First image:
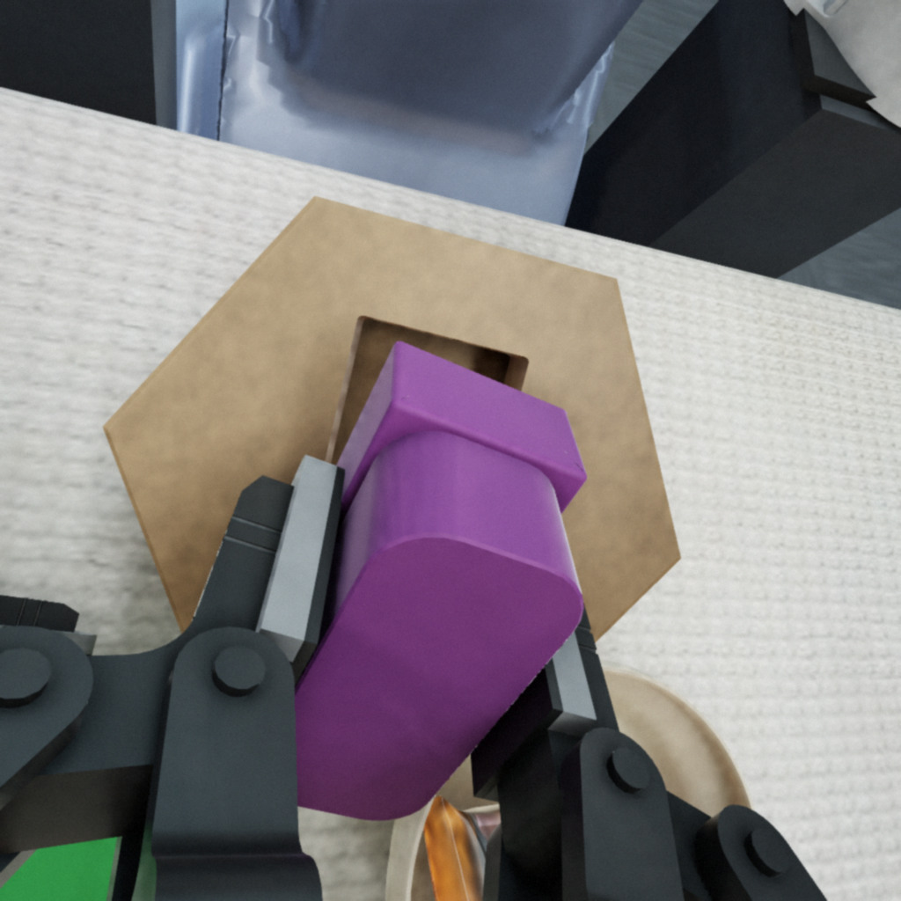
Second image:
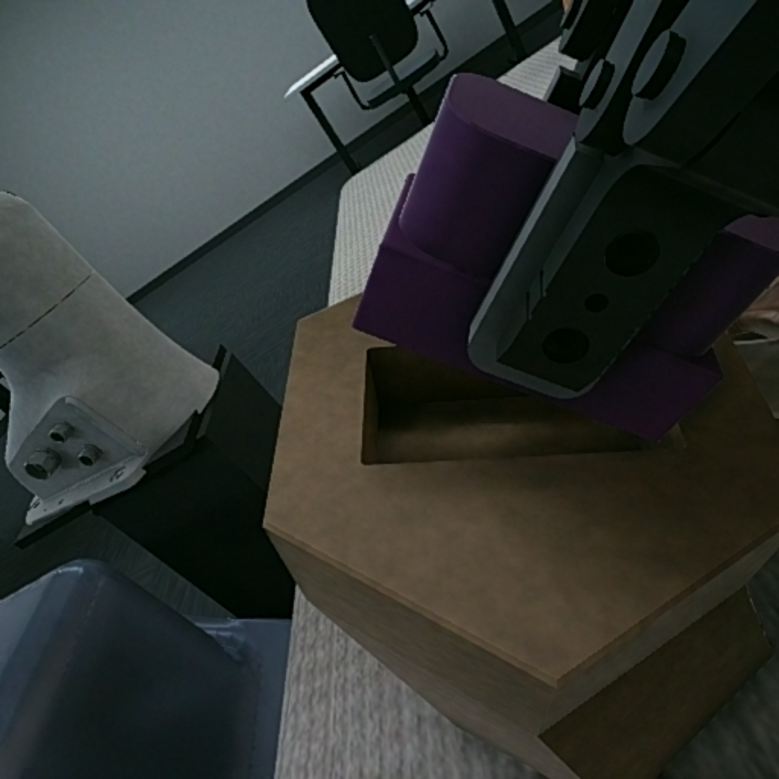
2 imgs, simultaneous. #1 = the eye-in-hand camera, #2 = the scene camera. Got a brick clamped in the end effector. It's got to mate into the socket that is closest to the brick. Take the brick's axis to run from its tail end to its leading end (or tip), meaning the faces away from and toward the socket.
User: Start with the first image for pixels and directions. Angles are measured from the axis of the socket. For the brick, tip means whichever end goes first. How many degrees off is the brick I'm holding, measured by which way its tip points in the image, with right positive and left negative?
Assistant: 2°

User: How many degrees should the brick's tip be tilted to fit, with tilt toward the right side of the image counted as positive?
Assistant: -2°

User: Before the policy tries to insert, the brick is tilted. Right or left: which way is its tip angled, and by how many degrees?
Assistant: Right, 2 degrees

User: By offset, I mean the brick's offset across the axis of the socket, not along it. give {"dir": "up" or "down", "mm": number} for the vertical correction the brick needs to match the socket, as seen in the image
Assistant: {"dir": "down", "mm": 0.7}

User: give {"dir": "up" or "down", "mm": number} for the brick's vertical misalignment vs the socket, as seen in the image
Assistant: {"dir": "up", "mm": 0.7}

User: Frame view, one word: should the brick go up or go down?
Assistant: down

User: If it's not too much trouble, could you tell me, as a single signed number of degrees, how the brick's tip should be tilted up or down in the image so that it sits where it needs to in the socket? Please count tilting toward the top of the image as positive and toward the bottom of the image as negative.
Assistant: -25°

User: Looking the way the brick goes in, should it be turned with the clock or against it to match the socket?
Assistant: Against it
